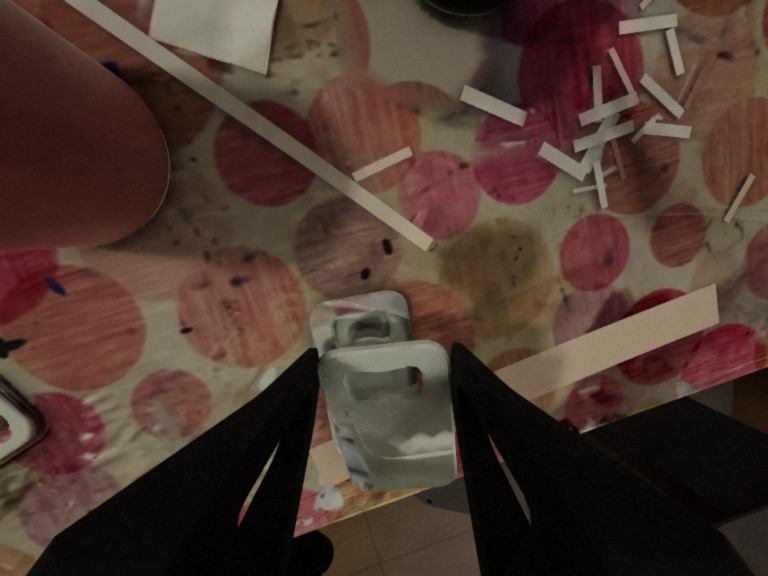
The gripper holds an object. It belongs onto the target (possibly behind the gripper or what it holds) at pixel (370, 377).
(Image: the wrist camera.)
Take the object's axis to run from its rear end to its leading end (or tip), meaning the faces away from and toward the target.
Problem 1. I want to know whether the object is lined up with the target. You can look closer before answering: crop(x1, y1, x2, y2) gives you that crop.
crop(170, 196, 550, 576)
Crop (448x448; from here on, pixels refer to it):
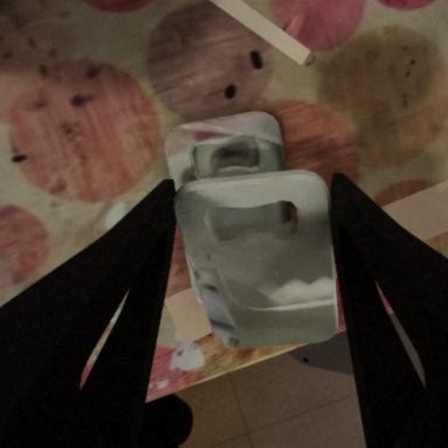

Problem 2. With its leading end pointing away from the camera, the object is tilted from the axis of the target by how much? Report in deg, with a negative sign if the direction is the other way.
-16

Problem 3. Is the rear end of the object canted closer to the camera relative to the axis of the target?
no

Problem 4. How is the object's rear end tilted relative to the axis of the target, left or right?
left

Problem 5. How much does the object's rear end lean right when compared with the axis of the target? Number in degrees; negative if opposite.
-13

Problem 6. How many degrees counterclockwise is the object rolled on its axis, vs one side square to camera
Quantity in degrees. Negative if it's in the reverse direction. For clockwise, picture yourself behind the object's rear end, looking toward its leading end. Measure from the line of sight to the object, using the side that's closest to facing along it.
7

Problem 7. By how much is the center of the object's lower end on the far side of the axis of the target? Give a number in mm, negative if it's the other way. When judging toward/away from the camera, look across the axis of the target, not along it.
7.1

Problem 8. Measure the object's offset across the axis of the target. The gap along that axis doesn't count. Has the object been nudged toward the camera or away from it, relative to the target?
Away from it

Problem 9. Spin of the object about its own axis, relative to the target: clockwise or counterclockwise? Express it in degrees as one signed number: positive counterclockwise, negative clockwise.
1

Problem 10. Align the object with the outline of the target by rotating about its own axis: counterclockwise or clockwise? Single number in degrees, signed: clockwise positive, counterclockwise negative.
1

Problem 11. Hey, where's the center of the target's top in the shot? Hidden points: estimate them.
(236, 213)

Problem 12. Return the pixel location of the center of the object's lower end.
(263, 266)

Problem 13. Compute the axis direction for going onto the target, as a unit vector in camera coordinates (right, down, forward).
[-0.15, -0.17, 0.97]

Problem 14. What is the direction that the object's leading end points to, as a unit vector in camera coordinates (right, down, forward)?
[0.02, -0.47, 0.88]

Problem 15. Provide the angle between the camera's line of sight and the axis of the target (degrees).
26°

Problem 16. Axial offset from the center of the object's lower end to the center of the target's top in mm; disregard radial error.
31.2 mm
